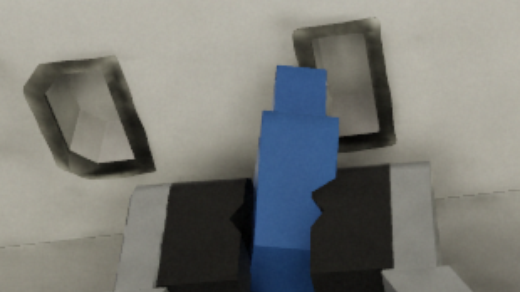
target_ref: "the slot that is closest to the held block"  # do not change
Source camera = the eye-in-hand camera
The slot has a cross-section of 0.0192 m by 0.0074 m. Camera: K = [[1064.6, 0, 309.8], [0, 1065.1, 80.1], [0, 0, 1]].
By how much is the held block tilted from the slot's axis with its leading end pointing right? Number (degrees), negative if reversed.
1
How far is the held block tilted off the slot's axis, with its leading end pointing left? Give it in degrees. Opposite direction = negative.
-1
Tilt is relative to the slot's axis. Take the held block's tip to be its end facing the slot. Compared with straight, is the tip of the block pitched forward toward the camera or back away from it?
The tip is pitched forward toward the camera.
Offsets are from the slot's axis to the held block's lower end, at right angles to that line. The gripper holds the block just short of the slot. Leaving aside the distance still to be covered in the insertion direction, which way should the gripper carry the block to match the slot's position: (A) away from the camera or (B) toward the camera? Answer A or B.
B
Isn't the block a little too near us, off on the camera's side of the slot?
No
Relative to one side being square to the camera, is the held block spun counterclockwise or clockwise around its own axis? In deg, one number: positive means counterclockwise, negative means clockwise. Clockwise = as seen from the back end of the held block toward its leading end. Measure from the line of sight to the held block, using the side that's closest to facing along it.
-5
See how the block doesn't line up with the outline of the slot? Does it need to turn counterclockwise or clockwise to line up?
counterclockwise
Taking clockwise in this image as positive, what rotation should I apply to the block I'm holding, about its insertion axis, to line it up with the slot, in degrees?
-16°
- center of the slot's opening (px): (346, 89)
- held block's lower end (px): (294, 114)
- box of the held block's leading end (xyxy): [264, 64, 326, 160]
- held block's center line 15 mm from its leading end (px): (290, 199)
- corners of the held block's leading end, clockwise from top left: (276, 64), (326, 69), (310, 160), (264, 155)
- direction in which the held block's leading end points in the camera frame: [0.02, -0.70, 0.71]
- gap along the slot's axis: 4 mm
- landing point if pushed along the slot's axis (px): (294, 95)
